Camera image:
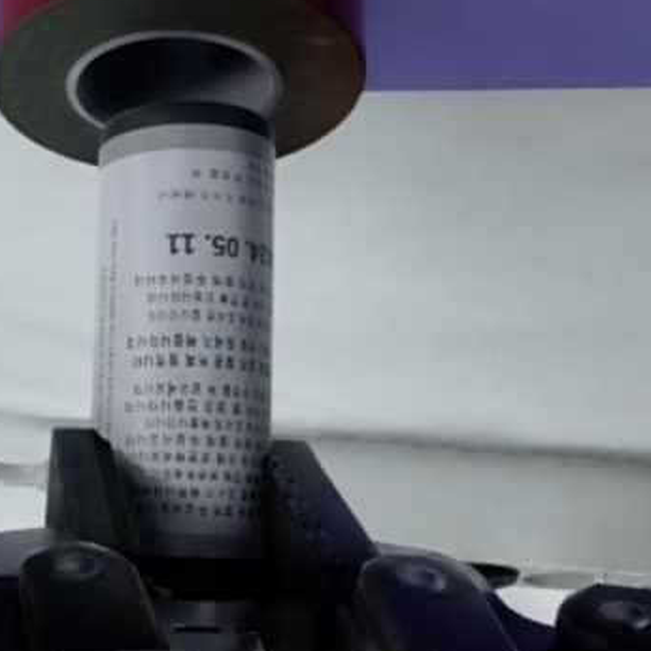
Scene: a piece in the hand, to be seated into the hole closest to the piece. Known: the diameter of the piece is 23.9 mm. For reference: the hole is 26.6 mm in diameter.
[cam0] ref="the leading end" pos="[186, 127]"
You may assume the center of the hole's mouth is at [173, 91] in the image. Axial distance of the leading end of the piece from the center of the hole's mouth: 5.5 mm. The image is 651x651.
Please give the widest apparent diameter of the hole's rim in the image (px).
194 px

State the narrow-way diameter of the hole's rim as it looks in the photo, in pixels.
101 px

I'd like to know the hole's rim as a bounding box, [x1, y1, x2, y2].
[76, 37, 271, 138]

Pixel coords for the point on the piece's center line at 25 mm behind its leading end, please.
[182, 305]

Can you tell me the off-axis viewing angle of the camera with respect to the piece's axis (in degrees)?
70 degrees

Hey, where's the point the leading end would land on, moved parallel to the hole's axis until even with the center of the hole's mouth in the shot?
[188, 91]

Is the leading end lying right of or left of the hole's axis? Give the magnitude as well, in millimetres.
Right, 2 mm

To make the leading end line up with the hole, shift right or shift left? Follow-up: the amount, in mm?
Left, 2 mm

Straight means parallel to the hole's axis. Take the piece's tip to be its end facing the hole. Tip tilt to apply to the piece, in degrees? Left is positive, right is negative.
-2°

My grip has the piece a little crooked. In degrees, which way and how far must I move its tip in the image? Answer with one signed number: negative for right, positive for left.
-2°

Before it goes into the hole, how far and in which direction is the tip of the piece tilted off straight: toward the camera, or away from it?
9° toward the camera

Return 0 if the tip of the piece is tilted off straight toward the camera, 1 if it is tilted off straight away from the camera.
0
